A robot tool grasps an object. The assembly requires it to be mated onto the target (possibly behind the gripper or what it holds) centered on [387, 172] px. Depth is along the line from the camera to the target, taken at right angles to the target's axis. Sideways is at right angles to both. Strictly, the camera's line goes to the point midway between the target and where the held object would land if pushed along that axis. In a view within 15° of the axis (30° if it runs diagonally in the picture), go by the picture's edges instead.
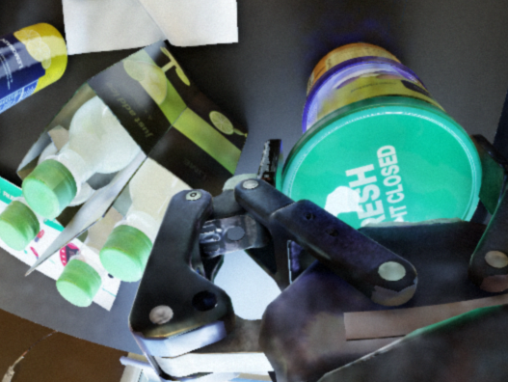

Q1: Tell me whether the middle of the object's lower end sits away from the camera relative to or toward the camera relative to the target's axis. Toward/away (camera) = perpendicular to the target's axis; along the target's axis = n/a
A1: Toward

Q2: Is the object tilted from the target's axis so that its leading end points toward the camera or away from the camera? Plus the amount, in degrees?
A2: 0°

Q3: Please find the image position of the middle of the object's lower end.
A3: (382, 193)

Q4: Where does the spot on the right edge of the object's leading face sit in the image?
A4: (477, 161)

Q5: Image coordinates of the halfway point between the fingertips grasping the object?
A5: (374, 144)

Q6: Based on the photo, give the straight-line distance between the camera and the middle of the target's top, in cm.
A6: 18.5 cm

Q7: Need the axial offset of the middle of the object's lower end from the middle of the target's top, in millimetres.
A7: 27 mm

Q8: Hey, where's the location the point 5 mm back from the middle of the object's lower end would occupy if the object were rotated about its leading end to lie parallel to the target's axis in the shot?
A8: (384, 200)

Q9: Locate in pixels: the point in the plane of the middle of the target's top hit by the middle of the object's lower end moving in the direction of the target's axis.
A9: (373, 162)

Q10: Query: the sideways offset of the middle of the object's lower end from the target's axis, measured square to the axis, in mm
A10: 10 mm
